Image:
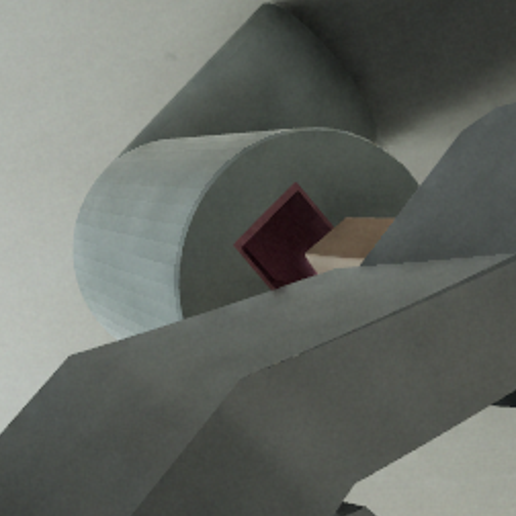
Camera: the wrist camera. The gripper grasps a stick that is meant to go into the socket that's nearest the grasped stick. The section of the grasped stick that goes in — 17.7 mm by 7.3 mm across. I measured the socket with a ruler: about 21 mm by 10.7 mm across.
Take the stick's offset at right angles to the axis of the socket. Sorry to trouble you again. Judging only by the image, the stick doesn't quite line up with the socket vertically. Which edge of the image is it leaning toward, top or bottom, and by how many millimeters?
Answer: Bottom, 0.6 mm
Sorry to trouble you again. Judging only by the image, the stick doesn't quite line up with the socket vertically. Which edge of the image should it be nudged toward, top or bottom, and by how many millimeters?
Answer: Top, 0.6 mm
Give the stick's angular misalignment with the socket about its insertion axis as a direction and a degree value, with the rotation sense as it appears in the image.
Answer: clockwise 7 deg
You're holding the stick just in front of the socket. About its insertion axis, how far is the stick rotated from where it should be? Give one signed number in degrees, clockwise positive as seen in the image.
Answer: +7°
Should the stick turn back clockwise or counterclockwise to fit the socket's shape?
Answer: counterclockwise
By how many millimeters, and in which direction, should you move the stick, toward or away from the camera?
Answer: 1.8 mm toward the camera
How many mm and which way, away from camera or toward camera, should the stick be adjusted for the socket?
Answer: 1.8 mm toward the camera.
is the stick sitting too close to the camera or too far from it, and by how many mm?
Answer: too far from the camera, 1.8 mm
